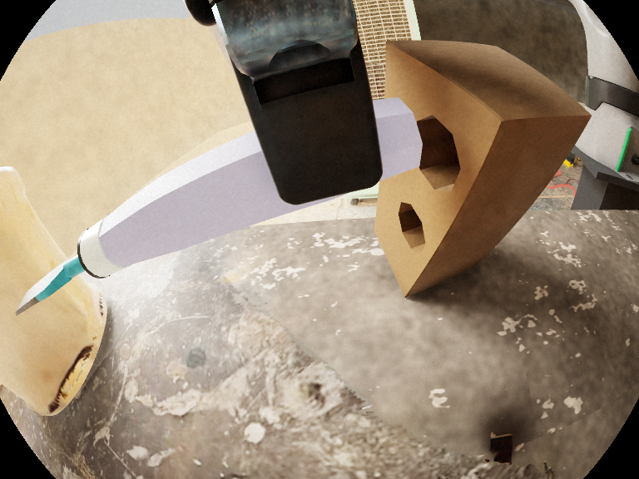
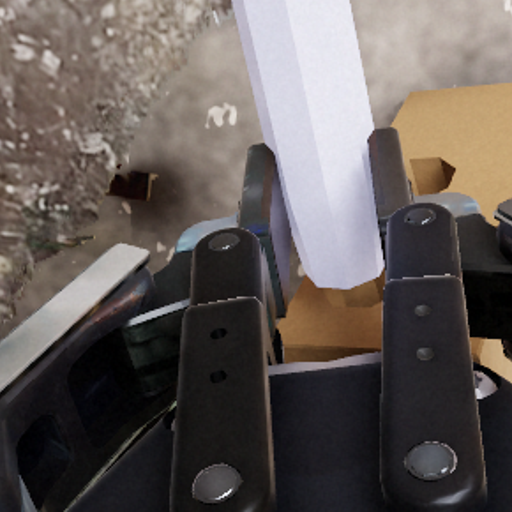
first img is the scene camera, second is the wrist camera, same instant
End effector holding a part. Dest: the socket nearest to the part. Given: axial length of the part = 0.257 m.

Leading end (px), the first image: (404, 133)
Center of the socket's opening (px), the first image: (434, 154)
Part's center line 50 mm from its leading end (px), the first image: (225, 190)
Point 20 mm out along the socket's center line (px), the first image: (376, 169)
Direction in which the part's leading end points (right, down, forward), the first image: [0.95, -0.30, -0.07]
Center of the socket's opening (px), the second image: (366, 276)
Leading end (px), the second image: (346, 264)
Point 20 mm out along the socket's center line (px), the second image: (345, 211)
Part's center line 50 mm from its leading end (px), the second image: (304, 65)
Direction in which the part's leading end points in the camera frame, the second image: [0.19, 0.86, 0.46]
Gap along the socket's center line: 11 mm
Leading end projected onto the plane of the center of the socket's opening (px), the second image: (359, 301)
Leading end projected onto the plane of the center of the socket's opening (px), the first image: (438, 127)
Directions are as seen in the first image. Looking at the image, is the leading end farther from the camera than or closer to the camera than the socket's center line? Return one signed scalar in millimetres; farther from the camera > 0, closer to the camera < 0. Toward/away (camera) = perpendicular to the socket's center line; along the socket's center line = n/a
-6
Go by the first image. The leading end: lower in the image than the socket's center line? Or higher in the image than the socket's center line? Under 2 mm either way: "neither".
Higher
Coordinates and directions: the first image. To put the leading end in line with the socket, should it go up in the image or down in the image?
Down
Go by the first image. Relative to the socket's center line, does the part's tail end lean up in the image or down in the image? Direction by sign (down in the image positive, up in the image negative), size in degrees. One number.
+0.7
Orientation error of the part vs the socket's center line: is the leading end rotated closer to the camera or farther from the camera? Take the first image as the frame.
Closer
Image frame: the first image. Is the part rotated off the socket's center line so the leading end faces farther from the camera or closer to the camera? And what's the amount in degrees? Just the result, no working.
Closer, 6.1 degrees
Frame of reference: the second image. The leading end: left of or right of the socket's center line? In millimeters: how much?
Left, 4 mm
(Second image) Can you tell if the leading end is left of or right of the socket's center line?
Left
